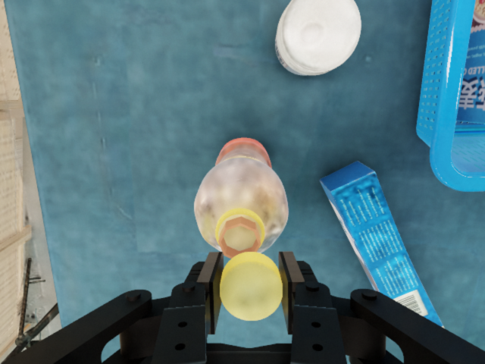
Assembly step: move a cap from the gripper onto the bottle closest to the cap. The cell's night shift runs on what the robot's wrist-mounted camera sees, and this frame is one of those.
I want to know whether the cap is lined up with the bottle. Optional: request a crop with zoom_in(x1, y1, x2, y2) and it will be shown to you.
zoom_in(160, 190, 310, 340)
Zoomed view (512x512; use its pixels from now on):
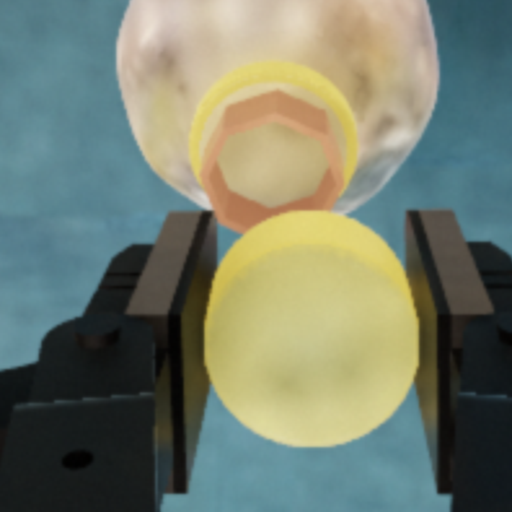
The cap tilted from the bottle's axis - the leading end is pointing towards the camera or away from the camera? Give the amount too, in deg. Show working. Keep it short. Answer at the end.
Leading end at [310, 303]
10 mm back along its center line: [311, 336]
If it were straight, that would be at [311, 346]
The difference has a component of 9.3 px towards the camera
At about 6.28 px/mm, that's 9.3 / 6.28 = 1.5 mm
Its back end leans asin(1.5 / 10) = 9° that way, so its leading end points away from the camera
Final answer: 9° away
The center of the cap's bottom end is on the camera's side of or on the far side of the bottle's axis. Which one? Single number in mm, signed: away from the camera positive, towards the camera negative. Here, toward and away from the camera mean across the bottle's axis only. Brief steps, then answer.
Leading end at [310, 303], bottle at [271, 180]
Gap along the axis ≈ 22.2 mm
Pushed straight on, it lands at [308, 224]
Its miss has a component of 43.6 px away from the camera
Scale that way ≈ 5.4 px/mm
Offset = 43.6 / 5.4 = 8.1 mm
Final answer: +8.1
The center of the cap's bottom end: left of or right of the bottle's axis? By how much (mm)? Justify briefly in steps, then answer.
Leading end at [310, 303], bottle at [271, 180]
Gap along the axis ≈ 22.2 mm
Pushed straight on, it lands at [308, 224]
Its miss has a component of 37.4 px right
Scale that way ≈ 5.99 px/mm
Offset = 37.4 / 5.99 = 6.2 mm
Final answer: 6.2 mm right
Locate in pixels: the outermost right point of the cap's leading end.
[410, 304]
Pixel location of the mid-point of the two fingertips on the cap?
[311, 290]
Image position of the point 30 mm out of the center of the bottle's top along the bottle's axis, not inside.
[266, 284]
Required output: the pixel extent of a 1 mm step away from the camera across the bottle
5.5
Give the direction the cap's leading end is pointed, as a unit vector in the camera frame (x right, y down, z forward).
[0.01, -0.13, 0.99]
